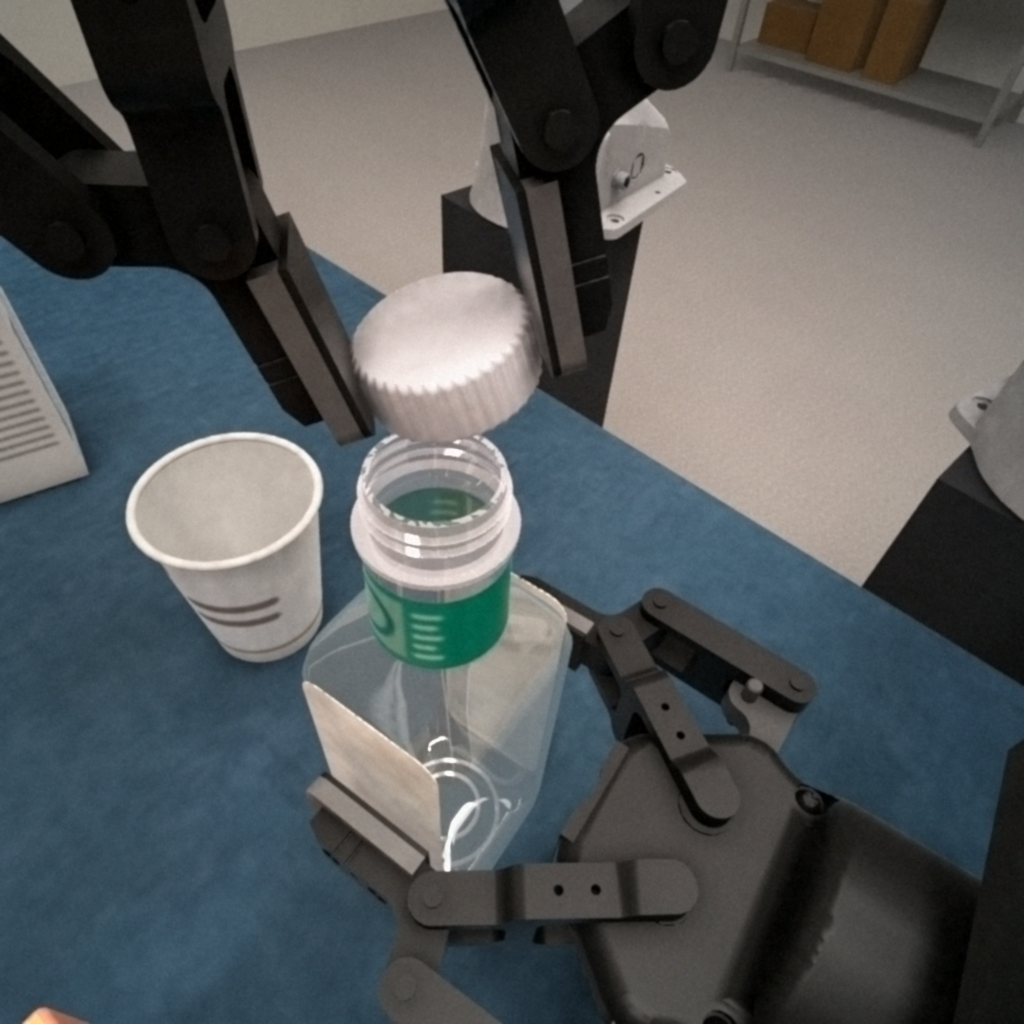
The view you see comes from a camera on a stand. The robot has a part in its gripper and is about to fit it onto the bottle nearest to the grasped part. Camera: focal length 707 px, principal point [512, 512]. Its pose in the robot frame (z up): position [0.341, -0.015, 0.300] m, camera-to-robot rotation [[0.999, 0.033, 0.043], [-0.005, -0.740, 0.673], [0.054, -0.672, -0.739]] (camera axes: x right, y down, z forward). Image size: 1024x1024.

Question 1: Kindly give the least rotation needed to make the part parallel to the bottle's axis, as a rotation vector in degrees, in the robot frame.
[-5, 15, 0]
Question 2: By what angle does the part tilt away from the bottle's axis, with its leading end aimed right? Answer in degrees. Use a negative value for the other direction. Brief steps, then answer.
Leading end at [455, 379]
10 mm back along its center line: [442, 341]
If it were straight, that would be at [455, 337]
The difference has a component of 13.1 px left
At about 5.11 px/mm, that's 13.1 / 5.11 = 2.6 mm
Its tail end leans asin(2.6 / 10) = 15° that way, so its leading end points right
Answer: 15
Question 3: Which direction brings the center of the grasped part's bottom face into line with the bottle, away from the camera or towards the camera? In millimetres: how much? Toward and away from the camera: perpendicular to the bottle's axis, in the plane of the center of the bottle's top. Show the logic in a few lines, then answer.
Leading end at [455, 379], bottle at [434, 472]
Gap along the axis ≈ 13.1 mm
Pushed straight on, it lands at [455, 427]
Its miss has a component of 44.8 px away from the camera
Scale that way ≈ 3.18 px/mm
Offset = 44.8 / 3.18 = 14.1 mm
Answer: Towards, 14.1 mm
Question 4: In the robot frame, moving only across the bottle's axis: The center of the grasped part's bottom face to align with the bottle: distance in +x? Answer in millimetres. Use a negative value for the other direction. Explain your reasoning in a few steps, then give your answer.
Move right ≈ -4.6 mm, along [1.00, 0.07, 0.00]
Move away from the camera ≈ -14.1 mm, along [-0.07, 1.00, 0.00]
x: -4.6 × 1.0 + -14.1 × -0.07 = -3.6 mm
Answer: -3.6
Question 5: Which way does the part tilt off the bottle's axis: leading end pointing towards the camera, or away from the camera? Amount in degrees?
Away, 4 deg
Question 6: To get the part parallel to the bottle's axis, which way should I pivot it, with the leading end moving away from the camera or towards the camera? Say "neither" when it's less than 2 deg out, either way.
Towards
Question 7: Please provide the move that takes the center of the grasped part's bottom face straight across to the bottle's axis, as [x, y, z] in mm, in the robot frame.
[-3.6, -14.4, 0.0]
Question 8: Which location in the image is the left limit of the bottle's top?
[360, 473]
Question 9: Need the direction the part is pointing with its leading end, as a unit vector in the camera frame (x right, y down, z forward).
[0.20, 0.60, 0.78]
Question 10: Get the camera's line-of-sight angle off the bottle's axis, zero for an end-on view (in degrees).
45 deg
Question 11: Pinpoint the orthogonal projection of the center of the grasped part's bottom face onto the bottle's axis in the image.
[433, 424]
